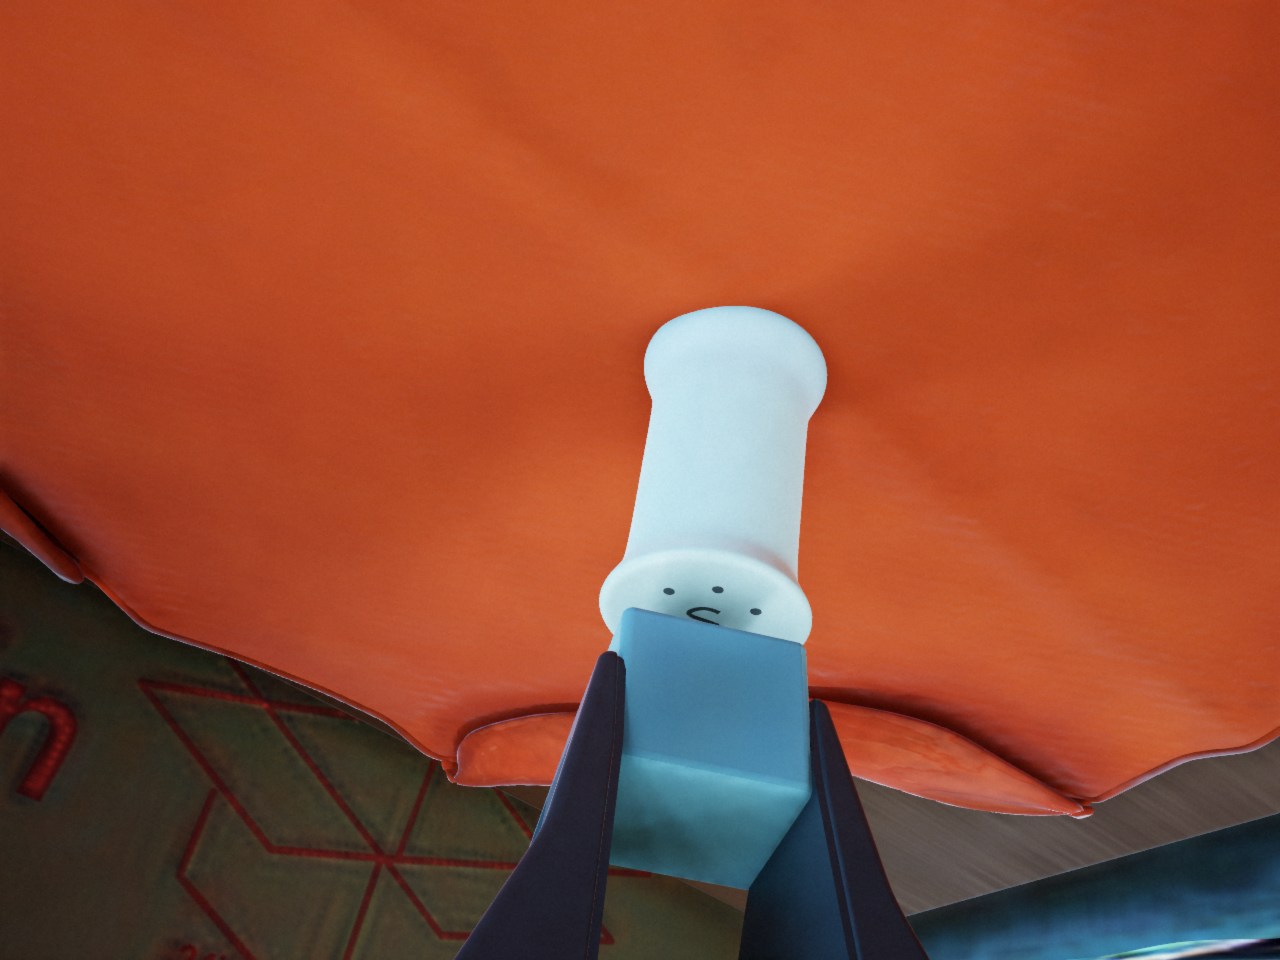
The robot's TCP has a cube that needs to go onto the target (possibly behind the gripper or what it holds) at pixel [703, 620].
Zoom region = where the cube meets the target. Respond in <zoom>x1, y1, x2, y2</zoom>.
<zoom>510, 460, 950, 900</zoom>
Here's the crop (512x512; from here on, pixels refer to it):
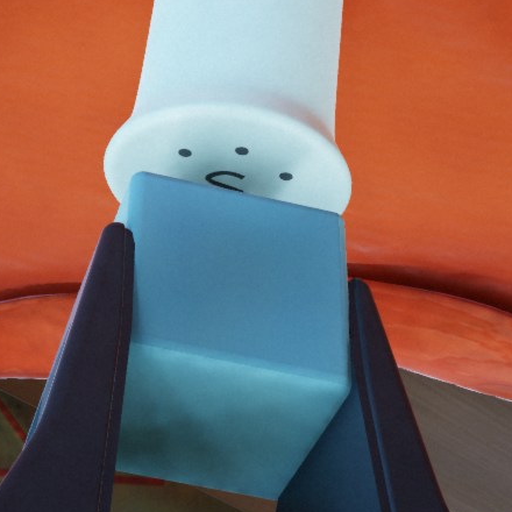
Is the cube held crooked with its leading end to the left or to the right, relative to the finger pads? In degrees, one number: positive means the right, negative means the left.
0
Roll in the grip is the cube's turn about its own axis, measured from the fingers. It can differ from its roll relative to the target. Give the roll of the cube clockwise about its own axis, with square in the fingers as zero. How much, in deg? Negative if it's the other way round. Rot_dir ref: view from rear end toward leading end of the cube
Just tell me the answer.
-2
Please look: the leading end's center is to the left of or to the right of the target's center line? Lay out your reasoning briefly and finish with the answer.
Leading end at (211, 251), target at (225, 186)
Gap along the axis ≈ 10.2 mm
Pushed straight on, it lands at (221, 176)
Its miss has a component of 5.2 px to the left
Scale that way ≈ 8.56 px/mm
Offset = 5.2 / 8.56 = 0.6 mm
So: Left
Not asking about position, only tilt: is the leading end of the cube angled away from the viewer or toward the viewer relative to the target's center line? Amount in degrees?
Away, 7°
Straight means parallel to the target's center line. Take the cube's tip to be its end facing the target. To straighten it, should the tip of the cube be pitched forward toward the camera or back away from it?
The tip should be pitched forward toward the camera.
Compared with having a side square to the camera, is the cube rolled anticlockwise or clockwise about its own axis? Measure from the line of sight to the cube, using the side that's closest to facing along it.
Clockwise
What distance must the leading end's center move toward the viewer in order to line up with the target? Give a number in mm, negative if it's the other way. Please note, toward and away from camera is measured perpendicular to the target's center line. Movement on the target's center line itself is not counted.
-2.0
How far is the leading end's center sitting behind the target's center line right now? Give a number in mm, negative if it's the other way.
-2.0
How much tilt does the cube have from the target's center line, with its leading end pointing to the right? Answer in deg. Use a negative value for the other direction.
-5
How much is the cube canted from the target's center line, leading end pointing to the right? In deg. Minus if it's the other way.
-5
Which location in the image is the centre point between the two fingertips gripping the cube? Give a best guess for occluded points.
(232, 290)
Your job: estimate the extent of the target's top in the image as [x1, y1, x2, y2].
[104, 111, 350, 253]
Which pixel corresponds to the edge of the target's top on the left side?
(101, 169)
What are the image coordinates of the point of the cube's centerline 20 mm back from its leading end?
(206, 405)
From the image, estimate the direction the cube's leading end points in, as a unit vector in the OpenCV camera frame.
[0.05, -0.68, 0.73]
